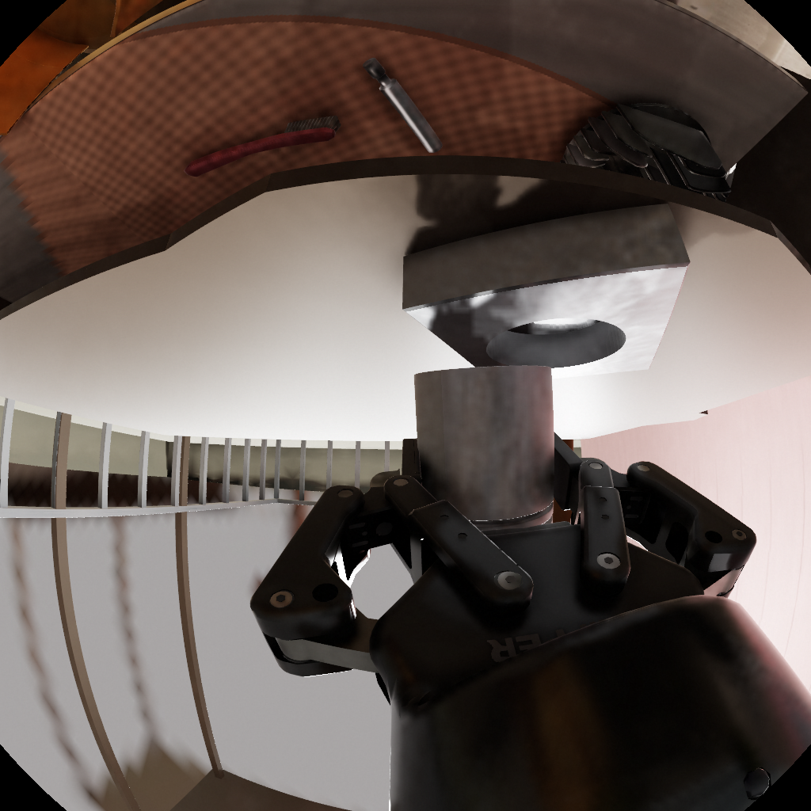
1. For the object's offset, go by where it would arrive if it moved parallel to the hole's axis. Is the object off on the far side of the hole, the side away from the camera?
Yes
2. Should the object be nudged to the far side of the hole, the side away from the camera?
No
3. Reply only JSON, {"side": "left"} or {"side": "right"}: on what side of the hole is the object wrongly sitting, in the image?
{"side": "left"}
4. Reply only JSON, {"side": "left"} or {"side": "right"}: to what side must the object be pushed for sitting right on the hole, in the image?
{"side": "right"}
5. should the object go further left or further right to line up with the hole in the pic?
further right
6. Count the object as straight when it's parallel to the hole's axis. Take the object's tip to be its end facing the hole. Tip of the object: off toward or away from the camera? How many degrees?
Toward, 13.3°
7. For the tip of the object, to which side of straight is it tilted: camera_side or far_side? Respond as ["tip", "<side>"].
["tip", "camera_side"]
